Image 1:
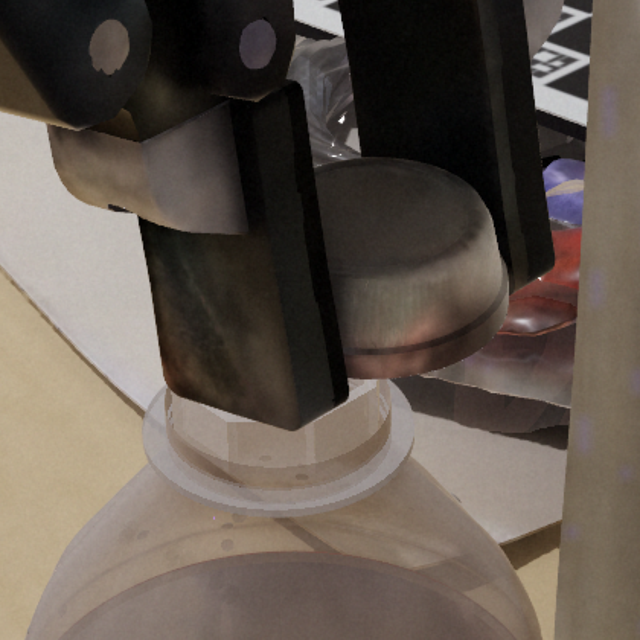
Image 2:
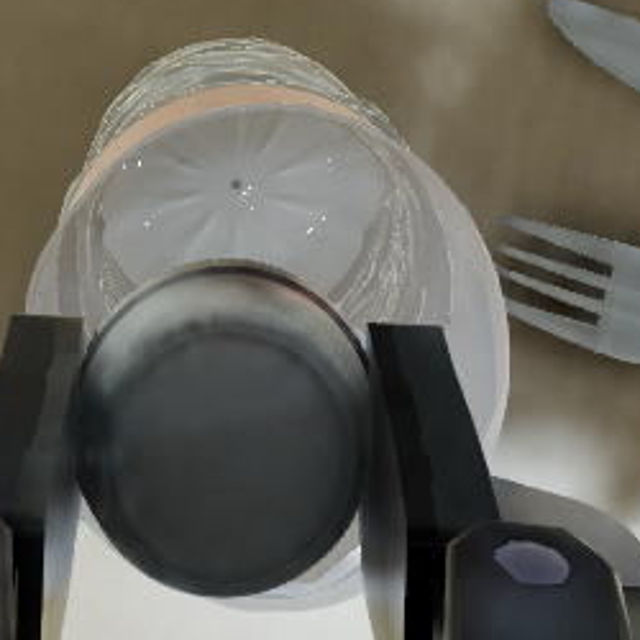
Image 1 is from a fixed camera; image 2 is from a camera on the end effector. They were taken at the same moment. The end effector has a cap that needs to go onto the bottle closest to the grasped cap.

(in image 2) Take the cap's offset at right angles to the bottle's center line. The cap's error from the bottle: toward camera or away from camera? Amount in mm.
Toward camera, 10.0 mm.
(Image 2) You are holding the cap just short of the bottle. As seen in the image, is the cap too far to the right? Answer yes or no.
No
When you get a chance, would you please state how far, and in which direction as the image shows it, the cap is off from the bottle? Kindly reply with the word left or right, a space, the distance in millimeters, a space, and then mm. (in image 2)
left 4.9 mm
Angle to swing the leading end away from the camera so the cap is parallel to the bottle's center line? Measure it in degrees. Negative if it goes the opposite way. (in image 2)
+1
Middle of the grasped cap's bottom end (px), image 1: (374, 302)
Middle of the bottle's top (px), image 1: (276, 360)
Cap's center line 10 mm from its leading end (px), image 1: (371, 224)
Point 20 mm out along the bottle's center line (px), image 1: (271, 209)
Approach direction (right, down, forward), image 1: [0.04, 0.86, 0.51]
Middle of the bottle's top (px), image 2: (281, 479)
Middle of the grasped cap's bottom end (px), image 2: (223, 413)
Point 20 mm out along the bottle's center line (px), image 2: (295, 560)
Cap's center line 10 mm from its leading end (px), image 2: (226, 451)
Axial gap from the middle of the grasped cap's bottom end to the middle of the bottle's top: 8.7 mm
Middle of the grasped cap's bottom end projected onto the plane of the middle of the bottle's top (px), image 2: (221, 387)
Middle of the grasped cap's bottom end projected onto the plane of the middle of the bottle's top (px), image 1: (374, 367)
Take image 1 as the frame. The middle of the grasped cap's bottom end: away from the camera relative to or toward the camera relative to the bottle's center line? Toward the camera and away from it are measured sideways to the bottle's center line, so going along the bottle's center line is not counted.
Toward
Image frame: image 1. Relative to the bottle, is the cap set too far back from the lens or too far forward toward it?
Too far forward toward the lens, 1.7 mm.
